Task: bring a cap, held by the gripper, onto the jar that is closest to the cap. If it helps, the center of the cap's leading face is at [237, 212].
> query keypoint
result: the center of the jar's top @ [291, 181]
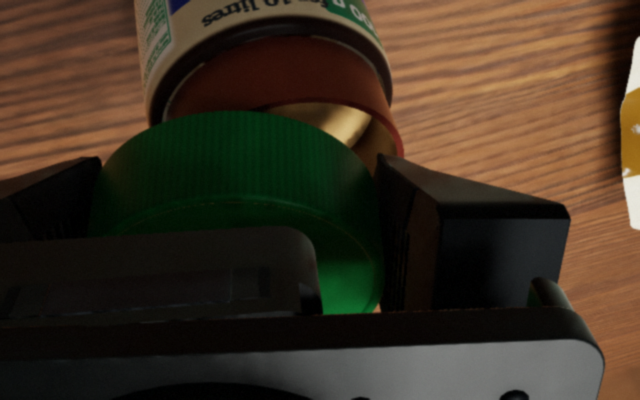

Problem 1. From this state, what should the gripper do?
Swing the cap's rear end 9.3 degrees to the right and 3.8 degrees away from the viewer, pivoting on its leading end. Move the cap 14.7 mm to the right and 3.2 mm away from the viewer. Then guide it straight on.
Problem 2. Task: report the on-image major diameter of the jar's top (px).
233
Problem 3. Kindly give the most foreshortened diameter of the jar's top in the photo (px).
142
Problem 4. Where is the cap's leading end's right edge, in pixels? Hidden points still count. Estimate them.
[377, 197]
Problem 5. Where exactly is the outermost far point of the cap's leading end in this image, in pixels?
[257, 288]
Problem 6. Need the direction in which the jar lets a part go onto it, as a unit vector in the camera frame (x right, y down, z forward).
[-0.22, -0.78, 0.58]
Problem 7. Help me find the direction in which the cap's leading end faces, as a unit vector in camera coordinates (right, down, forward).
[-0.06, -0.77, 0.64]
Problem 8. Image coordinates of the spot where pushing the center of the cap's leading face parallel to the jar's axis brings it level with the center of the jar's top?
[232, 186]
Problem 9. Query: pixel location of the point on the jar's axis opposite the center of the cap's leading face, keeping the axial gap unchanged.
[298, 206]
